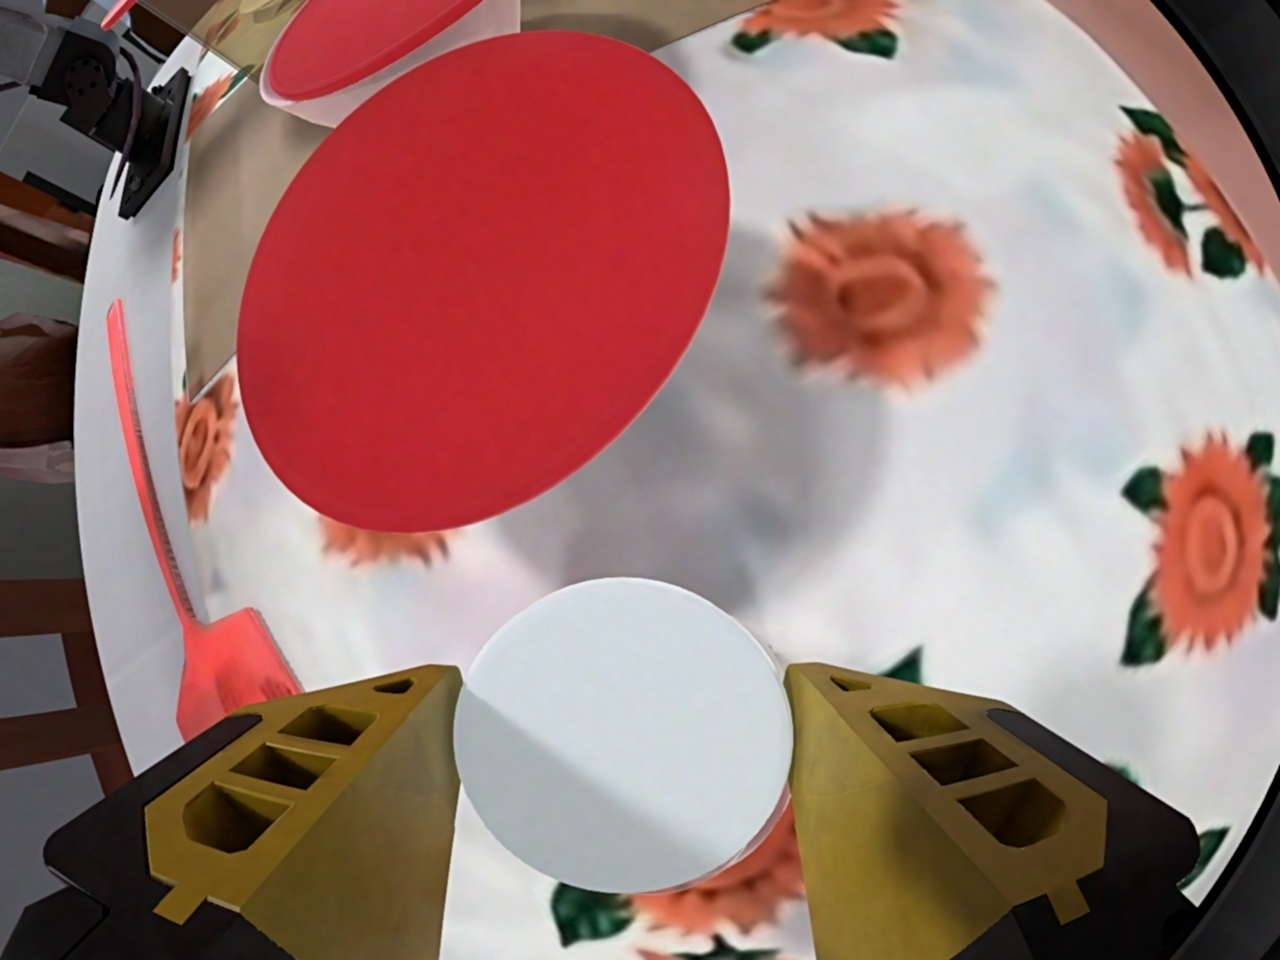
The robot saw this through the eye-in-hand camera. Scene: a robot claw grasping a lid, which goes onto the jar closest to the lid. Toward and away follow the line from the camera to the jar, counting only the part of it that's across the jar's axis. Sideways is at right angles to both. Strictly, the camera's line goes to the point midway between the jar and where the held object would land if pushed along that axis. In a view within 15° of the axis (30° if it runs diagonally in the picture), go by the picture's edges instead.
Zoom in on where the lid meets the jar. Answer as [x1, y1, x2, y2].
[270, 320, 910, 960]
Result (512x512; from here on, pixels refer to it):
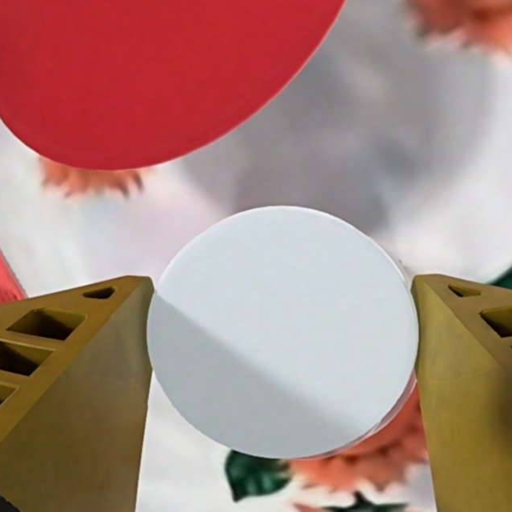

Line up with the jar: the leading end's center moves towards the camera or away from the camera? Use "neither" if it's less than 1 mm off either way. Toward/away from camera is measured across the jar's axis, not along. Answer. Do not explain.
away

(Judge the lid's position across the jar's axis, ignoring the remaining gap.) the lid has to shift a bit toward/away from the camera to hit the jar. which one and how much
away, 14.1 mm

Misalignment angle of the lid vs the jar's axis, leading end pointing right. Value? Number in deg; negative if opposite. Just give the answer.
-12.0

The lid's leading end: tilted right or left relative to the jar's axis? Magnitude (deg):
left, 12.0°

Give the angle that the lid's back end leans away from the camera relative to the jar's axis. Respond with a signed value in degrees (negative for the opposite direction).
-9.1

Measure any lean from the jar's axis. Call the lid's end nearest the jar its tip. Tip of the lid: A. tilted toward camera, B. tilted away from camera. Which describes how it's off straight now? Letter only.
B

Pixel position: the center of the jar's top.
(287, 379)

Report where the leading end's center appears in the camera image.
(282, 330)

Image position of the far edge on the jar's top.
(238, 442)

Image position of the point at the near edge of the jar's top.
(344, 300)

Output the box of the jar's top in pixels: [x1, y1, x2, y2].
[193, 282, 393, 461]

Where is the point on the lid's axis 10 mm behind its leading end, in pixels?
(282, 345)

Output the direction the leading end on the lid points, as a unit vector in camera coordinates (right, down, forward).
[-0.03, 0.14, 0.99]

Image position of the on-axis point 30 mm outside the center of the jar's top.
(248, 440)

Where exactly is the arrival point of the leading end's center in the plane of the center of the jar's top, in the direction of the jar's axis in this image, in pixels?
(291, 320)
